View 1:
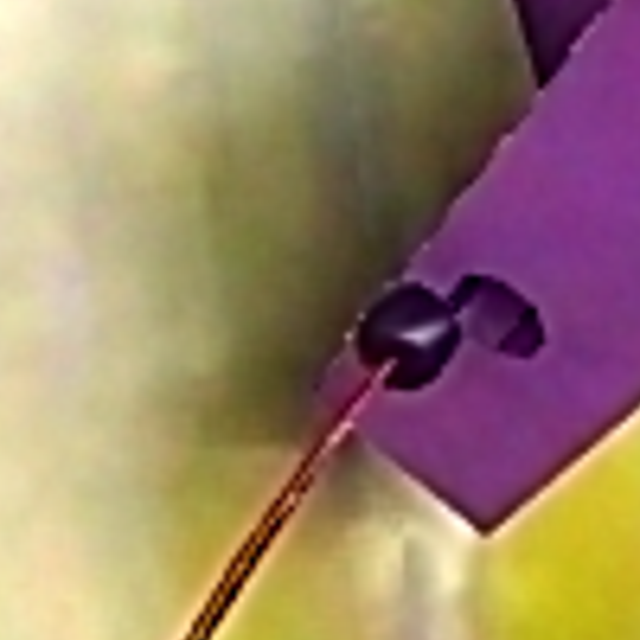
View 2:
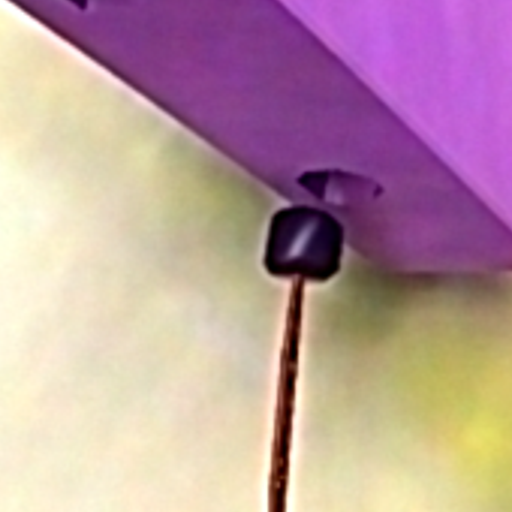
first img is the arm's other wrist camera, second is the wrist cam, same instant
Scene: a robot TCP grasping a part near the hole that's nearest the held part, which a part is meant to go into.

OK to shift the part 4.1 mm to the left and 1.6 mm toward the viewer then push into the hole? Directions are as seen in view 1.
Not yet. That move goes the wrong way. Tilt the part's rear end 3 degrees to the left, pivoting on its leading end. Move the part 4.1 mm to the right and 1.6 mm toward the viewer. Then slide it straight in.
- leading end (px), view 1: (423, 307)
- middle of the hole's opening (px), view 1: (495, 319)
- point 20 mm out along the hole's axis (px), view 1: (325, 539)
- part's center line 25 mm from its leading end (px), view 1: (215, 602)
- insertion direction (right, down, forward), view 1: [0.60, -0.74, 0.31]
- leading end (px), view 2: (304, 215)
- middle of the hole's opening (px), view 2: (342, 187)
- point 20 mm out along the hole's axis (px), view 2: (308, 435)
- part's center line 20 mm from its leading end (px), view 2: (285, 459)
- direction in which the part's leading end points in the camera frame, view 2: [0.08, -0.99, 0.13]
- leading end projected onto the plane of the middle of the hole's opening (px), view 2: (307, 196)
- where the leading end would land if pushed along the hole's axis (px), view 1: (436, 291)
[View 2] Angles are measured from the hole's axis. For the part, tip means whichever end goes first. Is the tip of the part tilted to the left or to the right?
The tip is tilted to the left.
